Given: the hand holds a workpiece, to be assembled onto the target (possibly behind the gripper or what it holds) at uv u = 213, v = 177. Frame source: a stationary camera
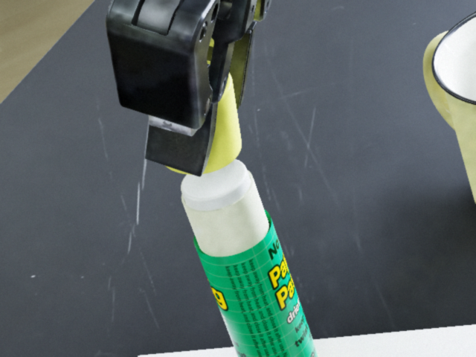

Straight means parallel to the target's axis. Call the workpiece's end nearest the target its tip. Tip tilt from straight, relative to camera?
7° away from the camera.

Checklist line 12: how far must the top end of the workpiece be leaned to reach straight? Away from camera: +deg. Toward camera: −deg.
7°

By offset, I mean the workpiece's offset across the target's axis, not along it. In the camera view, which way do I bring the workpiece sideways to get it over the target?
To the right

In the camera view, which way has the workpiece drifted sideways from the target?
To the left

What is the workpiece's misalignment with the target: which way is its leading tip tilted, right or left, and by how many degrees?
Left, 9 degrees

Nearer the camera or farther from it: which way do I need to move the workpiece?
Nearer the camera.

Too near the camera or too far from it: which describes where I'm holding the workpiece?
Too far from it.

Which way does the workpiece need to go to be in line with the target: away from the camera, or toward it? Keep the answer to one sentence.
It needs to go toward the camera.
